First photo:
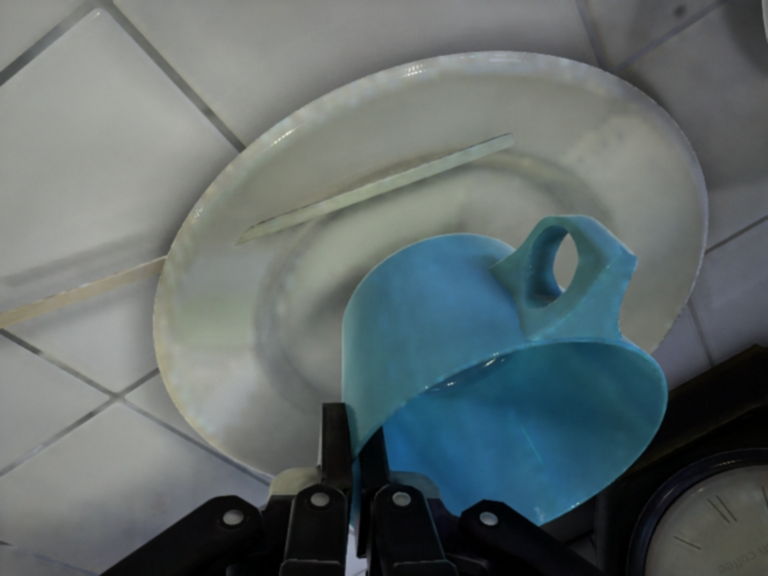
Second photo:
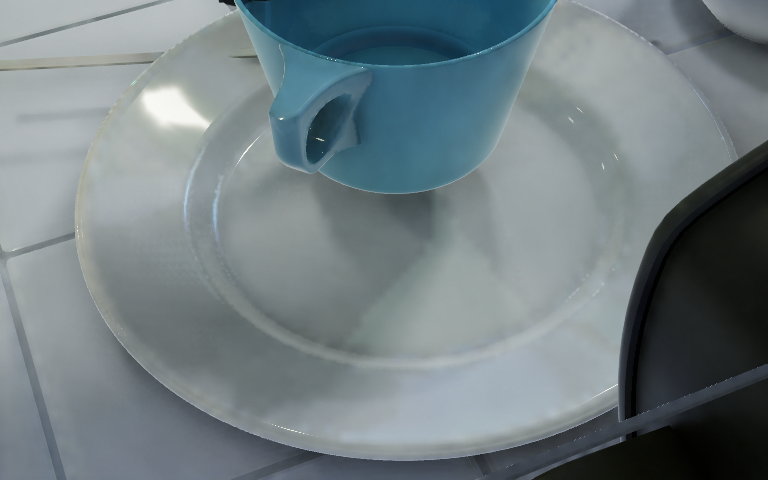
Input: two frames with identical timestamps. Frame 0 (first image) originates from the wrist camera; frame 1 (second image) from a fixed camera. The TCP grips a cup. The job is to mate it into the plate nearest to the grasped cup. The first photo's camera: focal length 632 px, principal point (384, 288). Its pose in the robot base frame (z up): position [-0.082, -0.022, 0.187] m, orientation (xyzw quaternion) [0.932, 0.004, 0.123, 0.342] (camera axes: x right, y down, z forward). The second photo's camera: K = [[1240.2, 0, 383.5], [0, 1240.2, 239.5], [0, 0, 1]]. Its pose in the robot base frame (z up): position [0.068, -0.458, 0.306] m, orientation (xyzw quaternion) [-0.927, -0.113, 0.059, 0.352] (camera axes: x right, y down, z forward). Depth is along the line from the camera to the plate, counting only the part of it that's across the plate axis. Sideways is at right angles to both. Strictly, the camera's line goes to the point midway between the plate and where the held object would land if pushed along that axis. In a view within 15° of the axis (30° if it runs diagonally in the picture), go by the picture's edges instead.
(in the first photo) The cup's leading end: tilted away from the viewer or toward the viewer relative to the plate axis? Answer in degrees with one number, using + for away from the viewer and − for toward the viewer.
-1

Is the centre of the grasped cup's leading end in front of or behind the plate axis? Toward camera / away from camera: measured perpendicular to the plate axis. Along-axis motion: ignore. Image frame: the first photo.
in front

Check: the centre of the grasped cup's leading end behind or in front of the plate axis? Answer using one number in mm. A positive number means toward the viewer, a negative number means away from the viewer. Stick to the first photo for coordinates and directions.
18.6

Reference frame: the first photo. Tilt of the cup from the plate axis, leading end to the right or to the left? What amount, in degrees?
1 deg left

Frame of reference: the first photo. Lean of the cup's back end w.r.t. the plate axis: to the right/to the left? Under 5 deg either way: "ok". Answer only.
ok

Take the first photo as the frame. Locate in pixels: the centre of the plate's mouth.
(448, 333)

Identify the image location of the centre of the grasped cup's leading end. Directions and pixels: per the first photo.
(437, 310)

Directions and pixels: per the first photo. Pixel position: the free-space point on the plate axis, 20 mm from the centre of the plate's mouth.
(464, 371)

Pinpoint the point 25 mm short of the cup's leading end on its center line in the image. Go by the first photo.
(461, 360)

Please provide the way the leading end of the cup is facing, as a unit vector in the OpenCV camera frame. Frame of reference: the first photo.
[-0.25, -0.64, 0.73]

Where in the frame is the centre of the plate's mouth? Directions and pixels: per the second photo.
(407, 168)

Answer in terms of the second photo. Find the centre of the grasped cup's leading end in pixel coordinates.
(395, 119)

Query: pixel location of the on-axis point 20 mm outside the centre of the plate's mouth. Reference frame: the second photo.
(406, 122)

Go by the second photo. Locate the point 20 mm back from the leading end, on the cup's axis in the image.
(395, 73)

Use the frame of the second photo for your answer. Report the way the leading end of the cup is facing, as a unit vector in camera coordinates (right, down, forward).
[0.01, 0.66, 0.75]

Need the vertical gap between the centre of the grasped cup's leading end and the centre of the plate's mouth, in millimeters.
4.5

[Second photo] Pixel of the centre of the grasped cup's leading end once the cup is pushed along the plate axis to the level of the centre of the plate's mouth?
(395, 130)

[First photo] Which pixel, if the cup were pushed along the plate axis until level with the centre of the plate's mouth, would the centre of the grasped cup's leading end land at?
(434, 301)
